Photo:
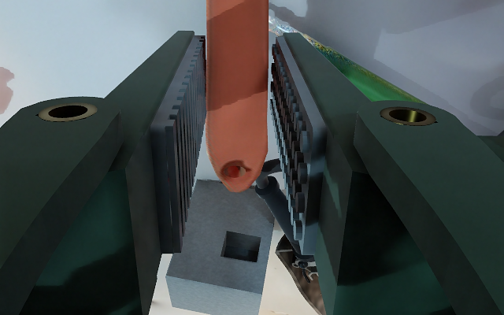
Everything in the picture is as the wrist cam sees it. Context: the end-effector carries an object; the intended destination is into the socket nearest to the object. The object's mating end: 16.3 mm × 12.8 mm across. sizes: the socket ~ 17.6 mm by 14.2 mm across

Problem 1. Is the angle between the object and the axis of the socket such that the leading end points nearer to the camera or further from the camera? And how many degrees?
Further, 5.1°

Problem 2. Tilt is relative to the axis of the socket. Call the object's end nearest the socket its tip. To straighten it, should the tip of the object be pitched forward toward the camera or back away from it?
The tip should be pitched forward toward the camera.

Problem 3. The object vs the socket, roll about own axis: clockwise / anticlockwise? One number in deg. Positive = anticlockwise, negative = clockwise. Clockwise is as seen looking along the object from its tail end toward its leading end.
+11.9

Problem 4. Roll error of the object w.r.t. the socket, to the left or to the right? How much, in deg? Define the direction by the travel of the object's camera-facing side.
Right, 11.9°
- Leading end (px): (236, 178)
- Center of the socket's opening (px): (241, 246)
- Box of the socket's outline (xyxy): [220, 230, 261, 263]
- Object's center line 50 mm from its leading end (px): (242, 90)
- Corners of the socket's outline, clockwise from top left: (226, 230), (261, 237), (256, 263), (220, 256)
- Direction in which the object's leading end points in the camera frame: [-0.07, 0.56, 0.83]
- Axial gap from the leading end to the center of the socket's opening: 55.2 mm
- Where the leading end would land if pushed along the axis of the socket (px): (233, 246)
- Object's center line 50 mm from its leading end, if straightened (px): (241, 79)
